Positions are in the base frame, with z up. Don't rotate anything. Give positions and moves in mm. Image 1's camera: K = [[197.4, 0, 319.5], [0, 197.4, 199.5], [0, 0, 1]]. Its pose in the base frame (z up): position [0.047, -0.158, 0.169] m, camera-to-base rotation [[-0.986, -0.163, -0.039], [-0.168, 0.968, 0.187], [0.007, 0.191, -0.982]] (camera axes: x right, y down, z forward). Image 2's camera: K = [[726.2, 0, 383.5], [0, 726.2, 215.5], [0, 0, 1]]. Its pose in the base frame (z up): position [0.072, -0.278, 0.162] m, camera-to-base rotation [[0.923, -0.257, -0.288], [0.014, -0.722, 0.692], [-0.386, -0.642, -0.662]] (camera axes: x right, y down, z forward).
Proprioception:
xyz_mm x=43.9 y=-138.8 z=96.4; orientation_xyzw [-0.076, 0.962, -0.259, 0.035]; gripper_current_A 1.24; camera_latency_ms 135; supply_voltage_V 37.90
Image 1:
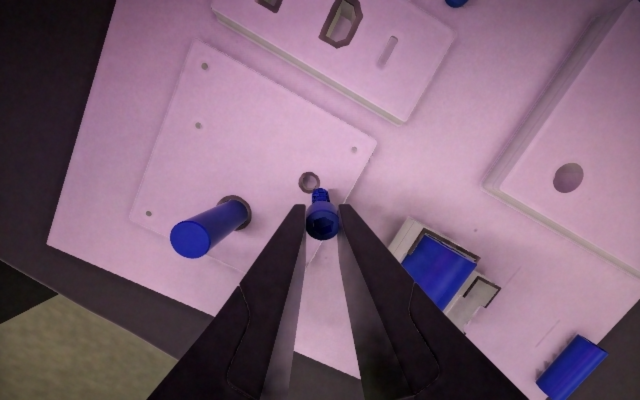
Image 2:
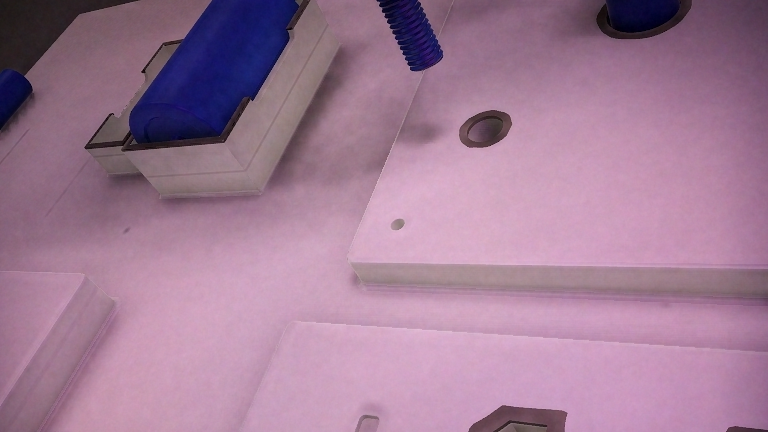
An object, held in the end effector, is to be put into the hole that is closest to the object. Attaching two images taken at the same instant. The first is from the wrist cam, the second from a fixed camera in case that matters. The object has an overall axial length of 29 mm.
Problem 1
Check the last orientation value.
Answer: [-0.076, 0.962, -0.259, 0.035]
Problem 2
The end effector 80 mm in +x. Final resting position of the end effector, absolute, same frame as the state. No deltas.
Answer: x=123.9 y=-138.8 z=96.4
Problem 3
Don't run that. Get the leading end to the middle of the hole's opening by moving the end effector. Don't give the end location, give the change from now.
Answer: x=6.8 y=-2.8 z=-20.4
